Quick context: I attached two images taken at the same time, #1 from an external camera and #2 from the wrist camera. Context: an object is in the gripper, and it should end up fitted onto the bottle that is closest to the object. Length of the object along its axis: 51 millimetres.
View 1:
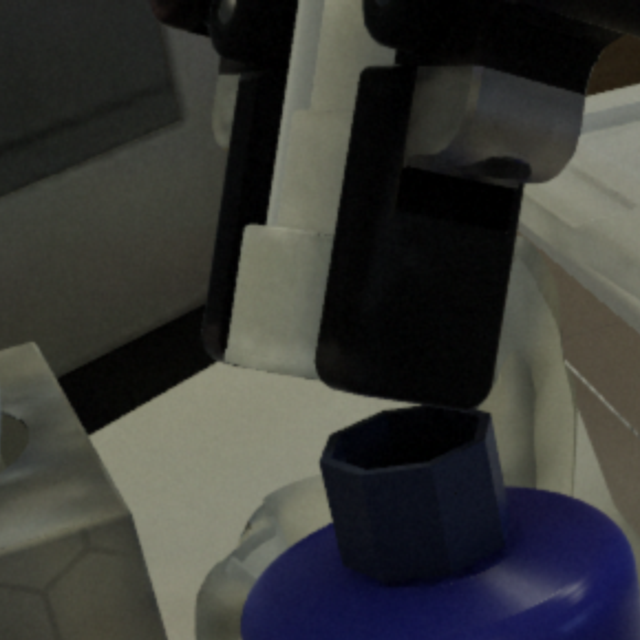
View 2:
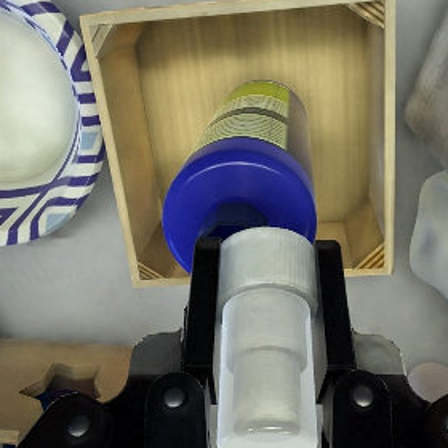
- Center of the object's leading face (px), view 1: [335, 377]
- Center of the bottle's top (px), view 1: [405, 436]
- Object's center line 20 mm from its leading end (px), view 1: [358, 218]
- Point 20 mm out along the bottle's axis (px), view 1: [372, 283]
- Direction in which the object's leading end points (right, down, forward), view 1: [-0.15, 0.98, 0.09]
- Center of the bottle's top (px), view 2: [232, 253]
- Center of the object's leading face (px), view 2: [266, 258]
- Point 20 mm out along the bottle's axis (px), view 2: [224, 288]
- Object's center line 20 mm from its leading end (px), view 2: [266, 322]
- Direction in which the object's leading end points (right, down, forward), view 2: [-0.01, -0.74, 0.67]
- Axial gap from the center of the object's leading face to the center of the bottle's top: 6.8 mm
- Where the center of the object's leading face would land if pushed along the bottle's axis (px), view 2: [267, 247]
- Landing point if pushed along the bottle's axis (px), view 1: [346, 427]

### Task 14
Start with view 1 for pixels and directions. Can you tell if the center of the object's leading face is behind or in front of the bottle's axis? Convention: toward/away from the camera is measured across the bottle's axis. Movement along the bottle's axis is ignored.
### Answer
Behind

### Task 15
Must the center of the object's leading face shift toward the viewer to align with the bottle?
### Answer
Yes

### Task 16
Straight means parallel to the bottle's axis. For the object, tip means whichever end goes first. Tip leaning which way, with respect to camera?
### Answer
Toward the camera.

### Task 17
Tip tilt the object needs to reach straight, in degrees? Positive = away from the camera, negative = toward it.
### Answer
+16°

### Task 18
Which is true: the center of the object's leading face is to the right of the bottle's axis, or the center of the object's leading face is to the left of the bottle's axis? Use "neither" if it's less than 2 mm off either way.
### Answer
Left

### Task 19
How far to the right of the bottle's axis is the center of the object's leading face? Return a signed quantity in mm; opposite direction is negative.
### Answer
-6.9

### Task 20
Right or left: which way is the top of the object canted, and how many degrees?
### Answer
Right, 21 degrees

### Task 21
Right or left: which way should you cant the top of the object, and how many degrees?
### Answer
Left, 21 degrees

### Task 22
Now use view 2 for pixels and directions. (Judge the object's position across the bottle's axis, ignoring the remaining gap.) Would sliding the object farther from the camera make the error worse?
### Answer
No

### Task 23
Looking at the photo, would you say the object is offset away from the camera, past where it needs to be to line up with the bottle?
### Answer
No
